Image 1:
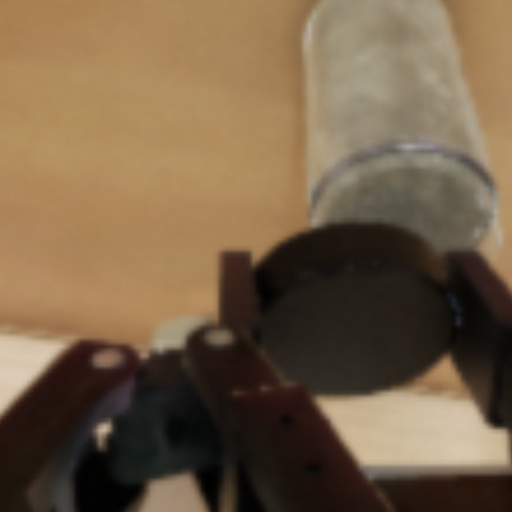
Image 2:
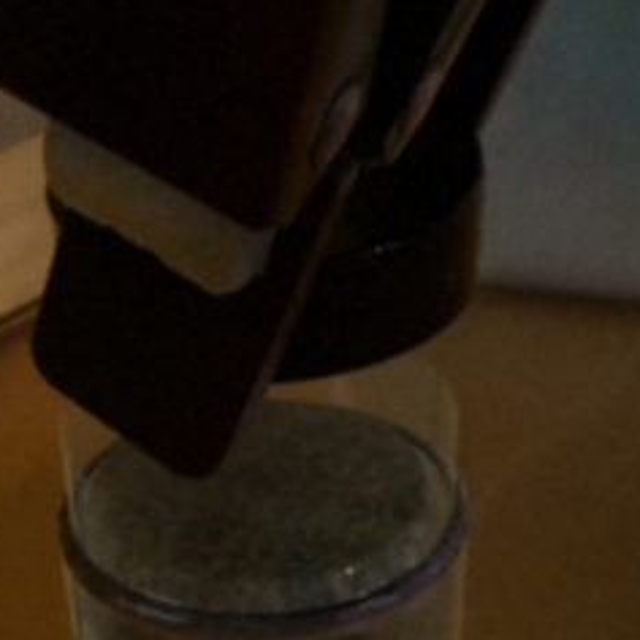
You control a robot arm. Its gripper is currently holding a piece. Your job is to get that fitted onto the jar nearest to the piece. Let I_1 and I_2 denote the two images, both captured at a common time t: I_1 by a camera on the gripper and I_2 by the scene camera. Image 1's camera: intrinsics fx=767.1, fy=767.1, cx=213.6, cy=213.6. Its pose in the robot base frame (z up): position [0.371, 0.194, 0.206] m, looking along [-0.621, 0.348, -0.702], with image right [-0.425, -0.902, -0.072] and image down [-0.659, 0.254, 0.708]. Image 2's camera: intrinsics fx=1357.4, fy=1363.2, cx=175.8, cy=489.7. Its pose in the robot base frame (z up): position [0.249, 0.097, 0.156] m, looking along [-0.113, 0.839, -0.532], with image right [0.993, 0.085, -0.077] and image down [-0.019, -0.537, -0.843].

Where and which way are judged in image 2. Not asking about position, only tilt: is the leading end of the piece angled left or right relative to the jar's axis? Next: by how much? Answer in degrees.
0.6° right
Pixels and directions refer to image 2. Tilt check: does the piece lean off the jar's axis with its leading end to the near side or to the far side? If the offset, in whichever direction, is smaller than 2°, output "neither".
Far side
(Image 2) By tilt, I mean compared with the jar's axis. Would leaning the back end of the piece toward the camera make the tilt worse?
Yes
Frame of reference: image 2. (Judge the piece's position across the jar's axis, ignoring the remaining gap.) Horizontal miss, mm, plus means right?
2 mm
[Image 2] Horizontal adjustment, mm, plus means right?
-2 mm
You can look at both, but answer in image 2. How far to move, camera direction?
14 mm toward the camera.
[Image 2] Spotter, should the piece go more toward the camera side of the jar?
Yes
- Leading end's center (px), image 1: (344, 294)
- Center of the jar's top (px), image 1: (406, 251)
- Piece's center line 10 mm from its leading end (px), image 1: (351, 330)
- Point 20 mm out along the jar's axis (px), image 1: (416, 325)
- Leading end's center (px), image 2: (267, 268)
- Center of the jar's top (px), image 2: (255, 407)
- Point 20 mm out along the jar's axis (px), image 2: (245, 219)
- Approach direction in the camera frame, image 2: [0.08, 0.84, 0.53]
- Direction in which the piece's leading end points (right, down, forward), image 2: [0.09, 0.78, 0.61]
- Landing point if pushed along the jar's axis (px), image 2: (271, 343)
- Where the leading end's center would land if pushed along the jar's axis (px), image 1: (342, 263)
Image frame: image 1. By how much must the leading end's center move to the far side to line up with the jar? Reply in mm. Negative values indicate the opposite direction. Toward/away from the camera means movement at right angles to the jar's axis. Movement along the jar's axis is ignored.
-2
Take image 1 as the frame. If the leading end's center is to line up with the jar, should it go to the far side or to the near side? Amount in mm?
2 mm to the near side
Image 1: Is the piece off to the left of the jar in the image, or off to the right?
It's off to the left.
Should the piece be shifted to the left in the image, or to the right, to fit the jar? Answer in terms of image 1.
It should be shifted to the right.
